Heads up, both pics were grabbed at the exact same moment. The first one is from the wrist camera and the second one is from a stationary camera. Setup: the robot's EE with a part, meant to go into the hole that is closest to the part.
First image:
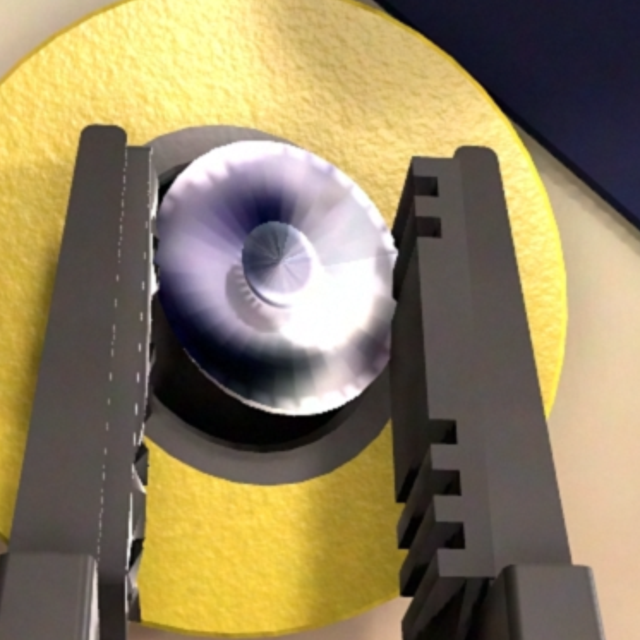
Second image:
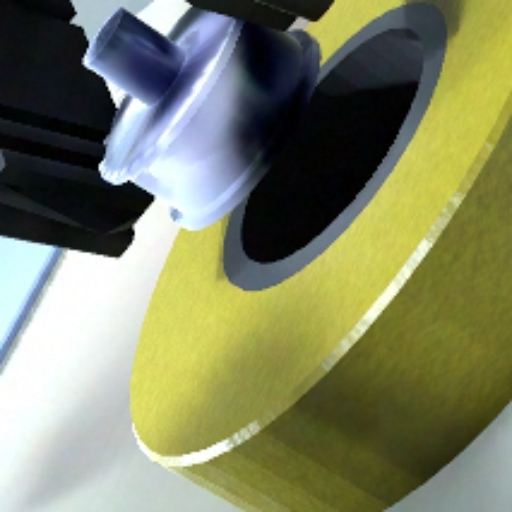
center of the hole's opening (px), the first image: (244, 304)
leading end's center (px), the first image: (278, 288)
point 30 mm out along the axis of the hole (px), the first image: (258, 295)
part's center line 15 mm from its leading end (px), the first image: (289, 278)
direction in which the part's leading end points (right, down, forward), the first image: [-0.10, 0.08, 0.99]
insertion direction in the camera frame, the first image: [-0.10, 0.05, 0.99]
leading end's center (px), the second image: (246, 131)
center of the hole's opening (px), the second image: (327, 143)
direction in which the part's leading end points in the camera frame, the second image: [0.78, 0.52, 0.34]
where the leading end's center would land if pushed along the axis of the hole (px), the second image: (308, 172)
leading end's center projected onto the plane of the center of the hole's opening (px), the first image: (274, 290)
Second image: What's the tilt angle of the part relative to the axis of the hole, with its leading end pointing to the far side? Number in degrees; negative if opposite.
1
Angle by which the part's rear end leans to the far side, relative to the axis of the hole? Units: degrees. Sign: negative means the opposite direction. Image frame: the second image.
-1
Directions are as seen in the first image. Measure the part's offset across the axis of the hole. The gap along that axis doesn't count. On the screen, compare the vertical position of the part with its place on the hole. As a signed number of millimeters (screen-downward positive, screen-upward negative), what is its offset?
-1 mm
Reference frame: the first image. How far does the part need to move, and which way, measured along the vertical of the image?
1 mm toward the bottom
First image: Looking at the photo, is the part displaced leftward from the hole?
No
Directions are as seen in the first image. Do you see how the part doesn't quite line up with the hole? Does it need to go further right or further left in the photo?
It needs to go further left.
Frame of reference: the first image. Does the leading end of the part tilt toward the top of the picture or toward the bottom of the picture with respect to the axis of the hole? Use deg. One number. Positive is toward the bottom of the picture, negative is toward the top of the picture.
1
